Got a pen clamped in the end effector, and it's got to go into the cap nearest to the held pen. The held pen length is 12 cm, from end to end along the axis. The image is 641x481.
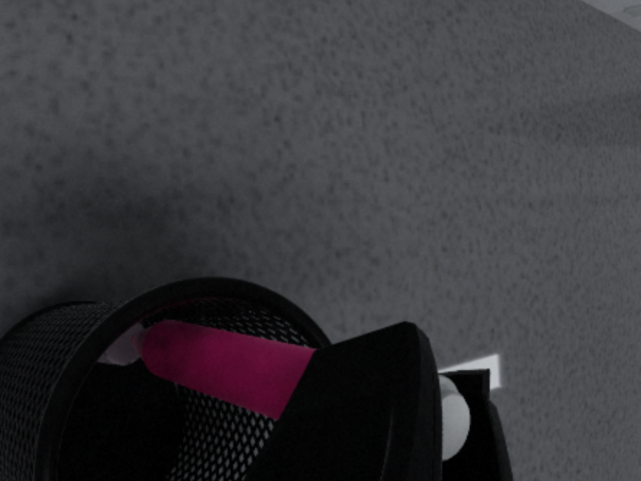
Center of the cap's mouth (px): (123, 339)
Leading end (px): (134, 339)
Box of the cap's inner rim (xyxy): [102, 316, 143, 362]
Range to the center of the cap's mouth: 21.8 cm
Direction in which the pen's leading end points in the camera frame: [-0.66, -0.15, 0.73]
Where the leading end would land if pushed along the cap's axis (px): (117, 337)
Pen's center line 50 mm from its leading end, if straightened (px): (222, 346)
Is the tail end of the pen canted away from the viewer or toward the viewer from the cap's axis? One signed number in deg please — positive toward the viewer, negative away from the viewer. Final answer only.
0
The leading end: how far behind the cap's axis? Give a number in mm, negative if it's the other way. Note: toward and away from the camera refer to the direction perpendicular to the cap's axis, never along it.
-1.9
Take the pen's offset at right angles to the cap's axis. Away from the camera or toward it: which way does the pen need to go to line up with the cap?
away
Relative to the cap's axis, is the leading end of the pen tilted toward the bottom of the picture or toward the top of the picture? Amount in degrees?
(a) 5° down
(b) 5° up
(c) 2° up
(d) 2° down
b
